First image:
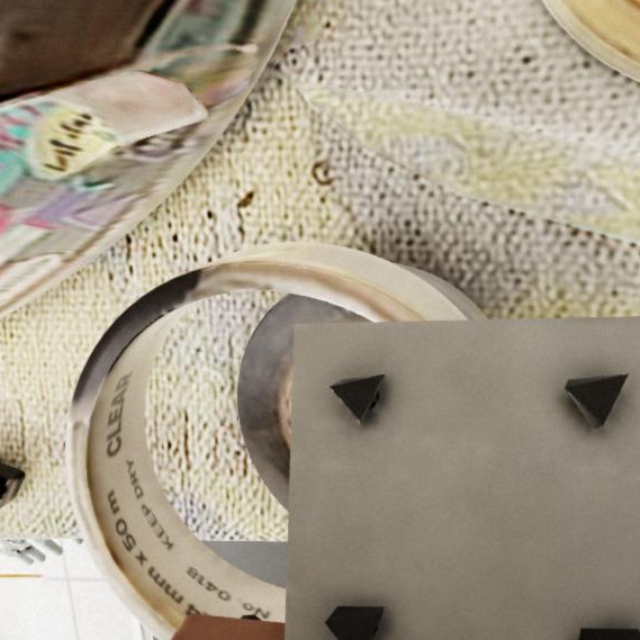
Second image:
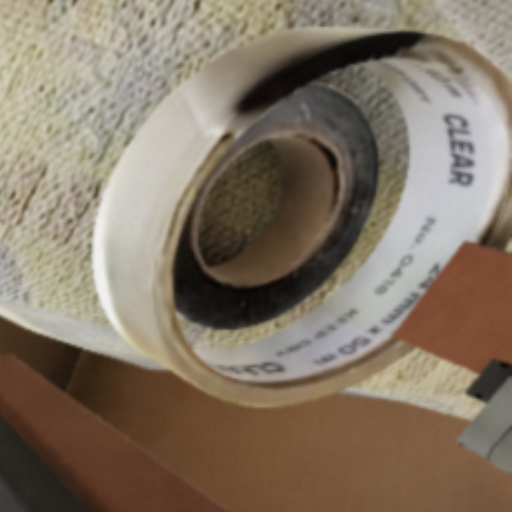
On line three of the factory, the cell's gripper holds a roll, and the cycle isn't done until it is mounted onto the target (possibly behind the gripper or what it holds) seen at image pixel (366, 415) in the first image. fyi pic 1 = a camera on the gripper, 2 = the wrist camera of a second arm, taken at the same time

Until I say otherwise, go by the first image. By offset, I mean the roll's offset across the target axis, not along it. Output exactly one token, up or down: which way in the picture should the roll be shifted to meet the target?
up
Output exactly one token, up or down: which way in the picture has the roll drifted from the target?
down
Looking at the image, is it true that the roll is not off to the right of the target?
Yes
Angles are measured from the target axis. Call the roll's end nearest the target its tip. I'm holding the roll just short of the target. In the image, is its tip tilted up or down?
Up
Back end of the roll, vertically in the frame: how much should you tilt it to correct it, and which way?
3.0°, up
